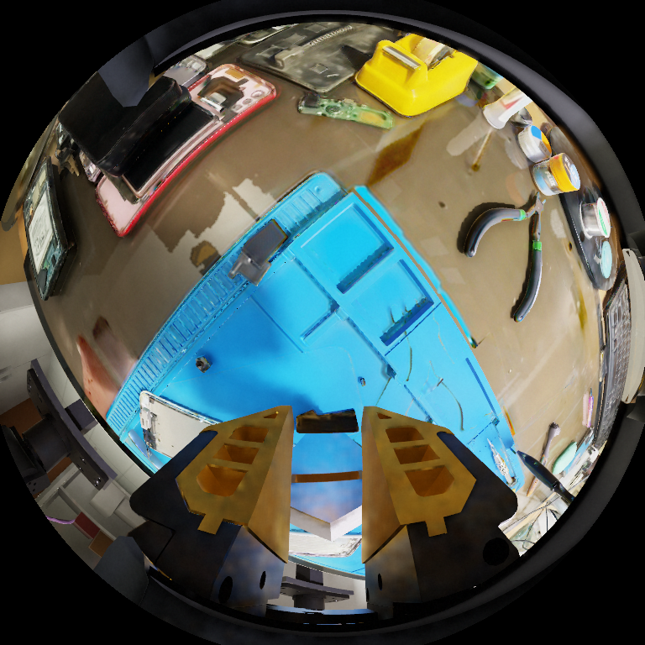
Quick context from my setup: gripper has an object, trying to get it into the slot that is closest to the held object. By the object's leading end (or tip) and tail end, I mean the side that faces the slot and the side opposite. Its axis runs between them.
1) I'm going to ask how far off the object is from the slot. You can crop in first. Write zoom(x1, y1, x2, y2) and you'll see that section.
zoom(260, 370, 390, 500)
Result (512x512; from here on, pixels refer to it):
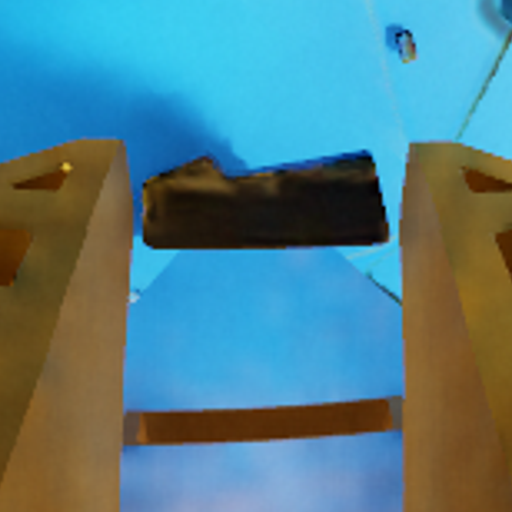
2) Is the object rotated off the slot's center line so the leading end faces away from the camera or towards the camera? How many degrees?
8° towards
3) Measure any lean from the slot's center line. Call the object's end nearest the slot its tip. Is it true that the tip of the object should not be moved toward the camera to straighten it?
Yes
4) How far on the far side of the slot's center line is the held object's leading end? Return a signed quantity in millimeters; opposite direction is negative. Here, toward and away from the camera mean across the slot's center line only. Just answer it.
5.0
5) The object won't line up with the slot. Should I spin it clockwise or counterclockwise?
Spin it 3° counterclockwise.
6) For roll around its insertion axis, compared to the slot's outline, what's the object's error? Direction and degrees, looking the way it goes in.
Clockwise 3°
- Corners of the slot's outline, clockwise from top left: (139, 412), (387, 398), (394, 428), (137, 443)
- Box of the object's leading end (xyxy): [145, 236, 388, 250]
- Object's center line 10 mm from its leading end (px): (264, 165)
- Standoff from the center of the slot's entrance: 24.5 mm
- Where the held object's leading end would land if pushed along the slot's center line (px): (274, 394)
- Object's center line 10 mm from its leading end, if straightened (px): (263, 171)
